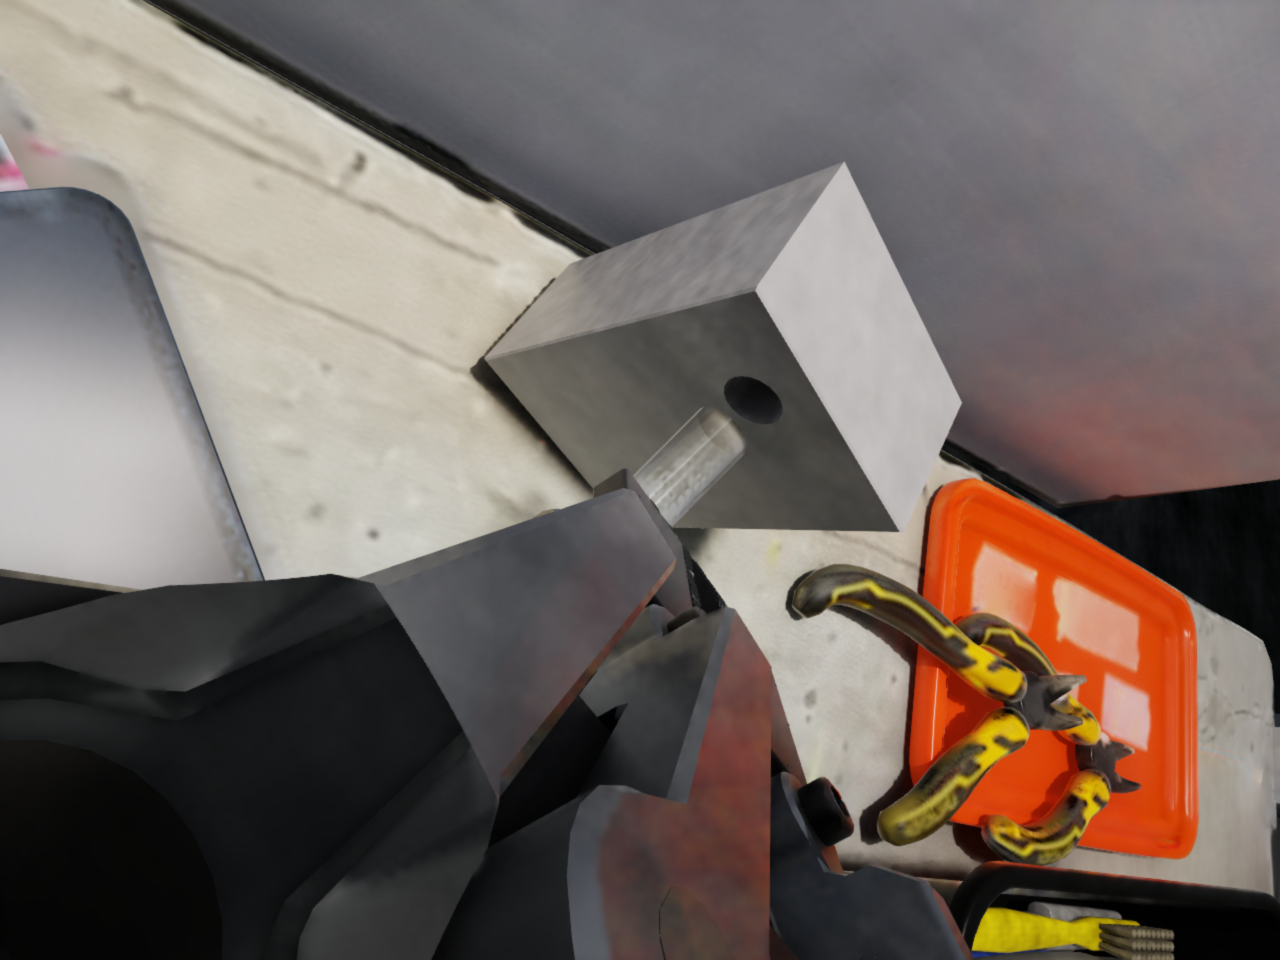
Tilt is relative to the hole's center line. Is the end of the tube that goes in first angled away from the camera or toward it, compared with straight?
toward
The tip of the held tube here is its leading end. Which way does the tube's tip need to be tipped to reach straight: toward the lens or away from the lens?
Away from the lens, by 6°.
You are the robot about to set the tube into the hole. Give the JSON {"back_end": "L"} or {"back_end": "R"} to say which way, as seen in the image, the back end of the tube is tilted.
{"back_end": "L"}
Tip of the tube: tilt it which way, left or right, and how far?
11° to the left
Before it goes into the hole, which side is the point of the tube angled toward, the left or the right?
It's angled toward the right.
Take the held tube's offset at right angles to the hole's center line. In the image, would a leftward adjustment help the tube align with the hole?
No
